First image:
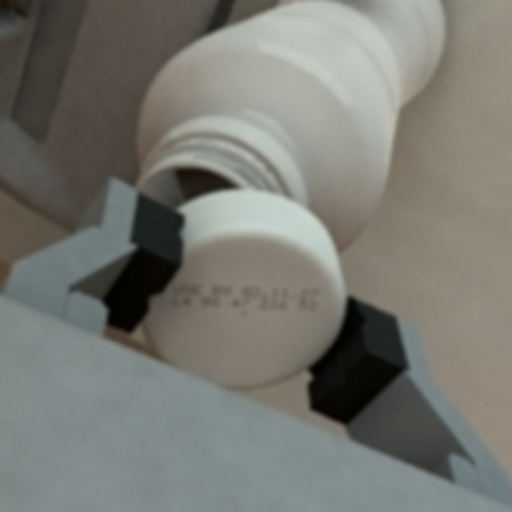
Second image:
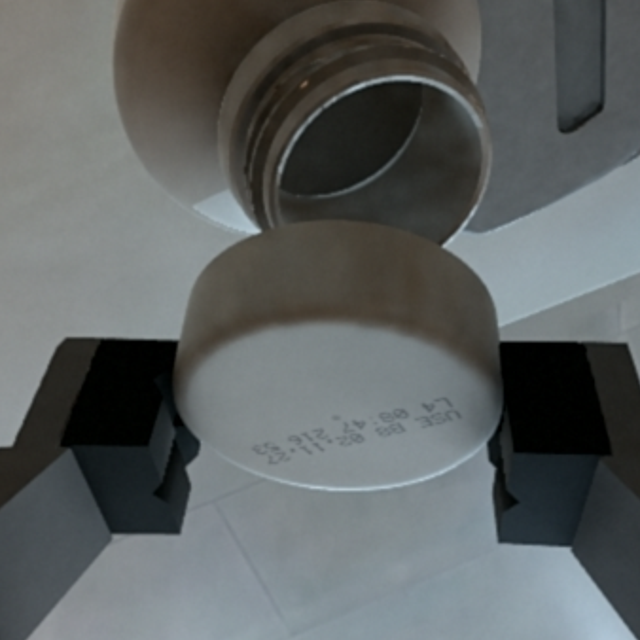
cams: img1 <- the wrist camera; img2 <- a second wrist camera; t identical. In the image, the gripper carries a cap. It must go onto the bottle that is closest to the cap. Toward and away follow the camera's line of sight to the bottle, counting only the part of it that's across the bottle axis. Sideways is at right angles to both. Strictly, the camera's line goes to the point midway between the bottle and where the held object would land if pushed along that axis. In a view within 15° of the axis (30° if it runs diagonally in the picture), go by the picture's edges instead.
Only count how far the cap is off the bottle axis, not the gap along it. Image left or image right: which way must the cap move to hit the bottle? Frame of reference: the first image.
Image left
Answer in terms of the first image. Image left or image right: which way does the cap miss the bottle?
Image right
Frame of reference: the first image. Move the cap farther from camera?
Yes
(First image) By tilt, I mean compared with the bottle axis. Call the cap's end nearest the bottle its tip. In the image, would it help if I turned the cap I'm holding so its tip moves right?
Yes
